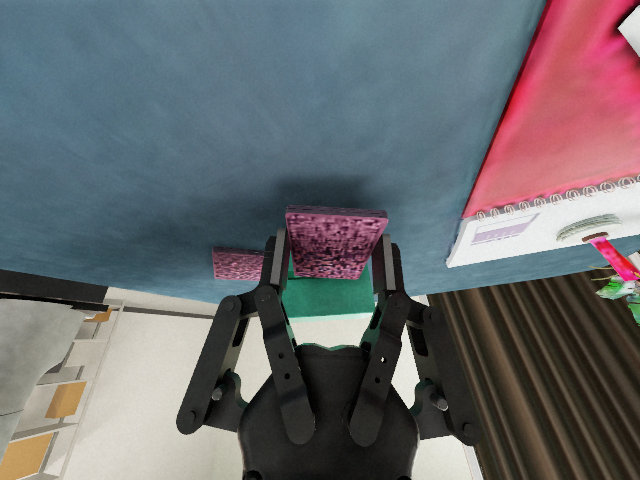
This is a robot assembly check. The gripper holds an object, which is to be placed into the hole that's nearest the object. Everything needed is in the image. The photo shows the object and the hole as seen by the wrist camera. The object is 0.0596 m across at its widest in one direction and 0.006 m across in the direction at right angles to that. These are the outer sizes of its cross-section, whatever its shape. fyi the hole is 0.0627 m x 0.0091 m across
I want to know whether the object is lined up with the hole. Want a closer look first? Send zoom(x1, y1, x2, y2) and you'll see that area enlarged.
zoom(270, 190, 410, 330)
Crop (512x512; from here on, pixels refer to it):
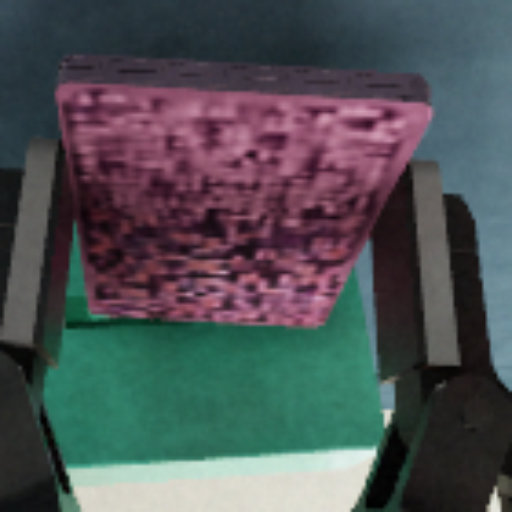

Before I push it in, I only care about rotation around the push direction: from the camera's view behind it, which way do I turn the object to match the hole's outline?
Counterclockwise

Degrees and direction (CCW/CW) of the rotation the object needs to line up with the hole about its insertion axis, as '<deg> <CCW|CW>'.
7 CCW

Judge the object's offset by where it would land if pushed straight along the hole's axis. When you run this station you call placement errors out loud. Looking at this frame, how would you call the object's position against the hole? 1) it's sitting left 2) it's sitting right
2

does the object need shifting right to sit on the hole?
no

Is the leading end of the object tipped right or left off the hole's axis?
Right

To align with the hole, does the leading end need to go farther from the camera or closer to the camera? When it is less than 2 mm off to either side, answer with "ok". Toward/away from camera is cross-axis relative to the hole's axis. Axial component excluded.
Farther

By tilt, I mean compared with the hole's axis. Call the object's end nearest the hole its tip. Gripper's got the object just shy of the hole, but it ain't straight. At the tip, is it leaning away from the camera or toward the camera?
Toward

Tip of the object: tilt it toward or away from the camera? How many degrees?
Away, 4°
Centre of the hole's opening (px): (177, 308)
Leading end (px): (206, 310)
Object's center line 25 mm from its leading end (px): (214, 266)
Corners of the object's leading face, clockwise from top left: (93, 294), (318, 306), (320, 327), (90, 315)
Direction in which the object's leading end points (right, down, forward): [-0.04, 0.55, 0.84]
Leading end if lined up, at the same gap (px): (181, 292)
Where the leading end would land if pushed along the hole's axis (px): (200, 325)
